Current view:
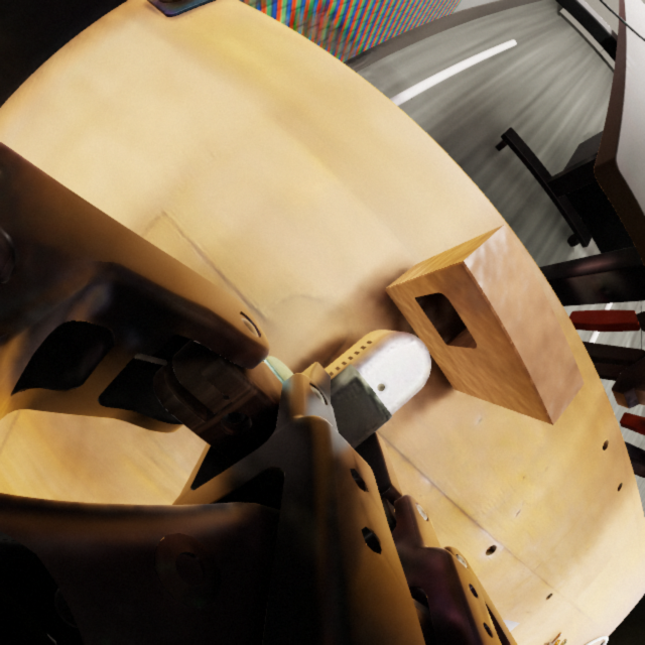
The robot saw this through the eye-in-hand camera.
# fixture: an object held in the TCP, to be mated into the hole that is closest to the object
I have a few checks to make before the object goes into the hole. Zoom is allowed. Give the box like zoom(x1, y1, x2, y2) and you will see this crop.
zoom(330, 230, 580, 480)
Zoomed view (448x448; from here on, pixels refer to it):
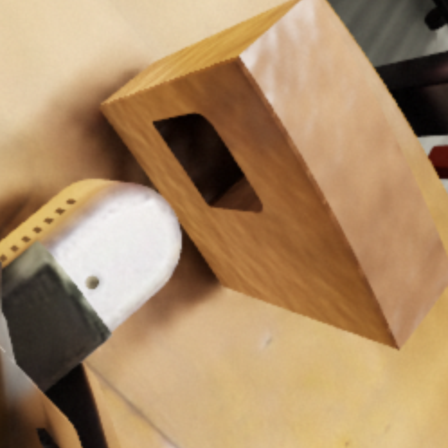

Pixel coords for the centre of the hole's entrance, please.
(206, 164)

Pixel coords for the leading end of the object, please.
(150, 201)

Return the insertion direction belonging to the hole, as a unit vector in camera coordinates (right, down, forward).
[0.78, -0.61, 0.10]

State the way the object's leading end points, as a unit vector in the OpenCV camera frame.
[0.77, -0.63, 0.10]

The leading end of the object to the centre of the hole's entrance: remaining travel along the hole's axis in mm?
15.8 mm

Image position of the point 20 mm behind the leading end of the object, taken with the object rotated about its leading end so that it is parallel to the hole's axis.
(77, 263)

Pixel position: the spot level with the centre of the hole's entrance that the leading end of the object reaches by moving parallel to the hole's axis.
(202, 155)

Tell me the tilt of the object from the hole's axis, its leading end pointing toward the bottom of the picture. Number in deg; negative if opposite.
-1

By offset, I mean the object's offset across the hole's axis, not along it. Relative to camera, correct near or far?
Far

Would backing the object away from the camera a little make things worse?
No

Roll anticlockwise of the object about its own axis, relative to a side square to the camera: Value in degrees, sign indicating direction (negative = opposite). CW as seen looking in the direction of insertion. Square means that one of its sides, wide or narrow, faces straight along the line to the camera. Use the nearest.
-19
